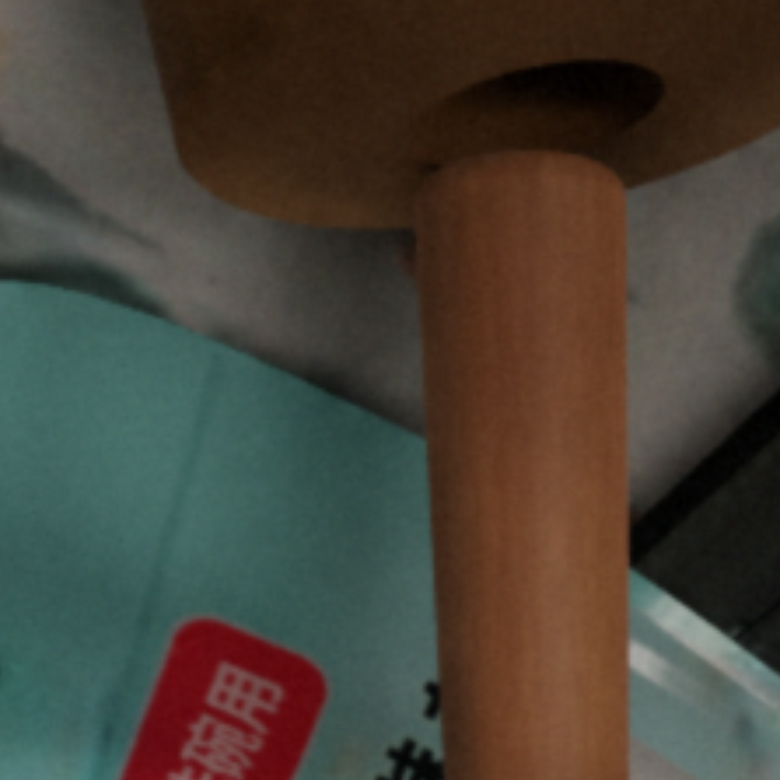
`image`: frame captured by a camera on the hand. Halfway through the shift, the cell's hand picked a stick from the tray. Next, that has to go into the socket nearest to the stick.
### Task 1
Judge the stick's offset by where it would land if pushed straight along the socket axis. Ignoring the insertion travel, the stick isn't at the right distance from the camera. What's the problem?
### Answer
It's too far from the camera.
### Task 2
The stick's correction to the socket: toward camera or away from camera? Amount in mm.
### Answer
Toward camera, 9.8 mm.
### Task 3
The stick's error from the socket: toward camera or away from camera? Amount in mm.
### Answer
Away from camera, 9.8 mm.
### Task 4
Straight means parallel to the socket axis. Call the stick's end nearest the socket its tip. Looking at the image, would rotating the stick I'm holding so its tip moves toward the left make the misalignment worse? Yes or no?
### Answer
No
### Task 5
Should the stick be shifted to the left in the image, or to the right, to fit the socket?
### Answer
It should be shifted to the right.
